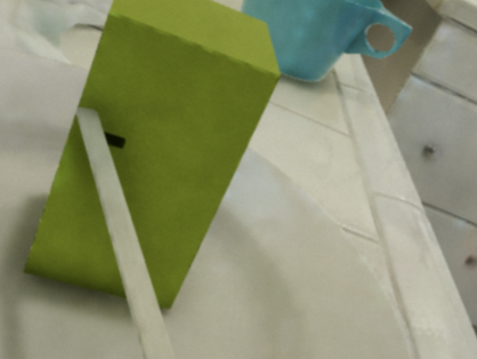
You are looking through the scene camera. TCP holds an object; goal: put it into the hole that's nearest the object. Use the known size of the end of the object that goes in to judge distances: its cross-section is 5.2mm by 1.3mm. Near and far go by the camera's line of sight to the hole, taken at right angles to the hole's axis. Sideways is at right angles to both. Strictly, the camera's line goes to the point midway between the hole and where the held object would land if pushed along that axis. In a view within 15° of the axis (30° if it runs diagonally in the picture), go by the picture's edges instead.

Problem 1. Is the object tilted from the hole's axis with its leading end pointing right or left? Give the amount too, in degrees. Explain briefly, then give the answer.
Leading end at [86, 110]
50 mm back along its center line: [128, 262]
If it were straight, that would be at [41, 241]
The difference has a component of 90.3 px right
At about 6.0 px/mm, that's 90.3 / 6.0 = 15.0 mm
Its tail end leans asin(15.0 / 50) = 17° that way, so its leading end points left
Answer: left, 17°

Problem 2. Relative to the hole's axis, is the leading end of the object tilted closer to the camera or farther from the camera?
closer

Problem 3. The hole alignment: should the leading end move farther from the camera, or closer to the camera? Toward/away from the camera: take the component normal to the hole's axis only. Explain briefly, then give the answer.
Leading end at [86, 110], hole at [110, 139]
Gap along the axis ≈ 1.3 mm
Pushed straight in, it lands at [86, 108]
Its miss has a component of 23.7 px closer to the camera
Scale that way ≈ 3.72 px/mm
Offset = 23.7 / 3.72 = 6.4 mm
Answer: farther

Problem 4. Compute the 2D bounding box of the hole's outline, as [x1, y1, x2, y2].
[94, 129, 126, 149]

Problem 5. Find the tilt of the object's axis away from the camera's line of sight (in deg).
33°

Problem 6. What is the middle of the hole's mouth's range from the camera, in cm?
16.4 cm

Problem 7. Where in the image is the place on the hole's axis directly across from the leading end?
[110, 142]
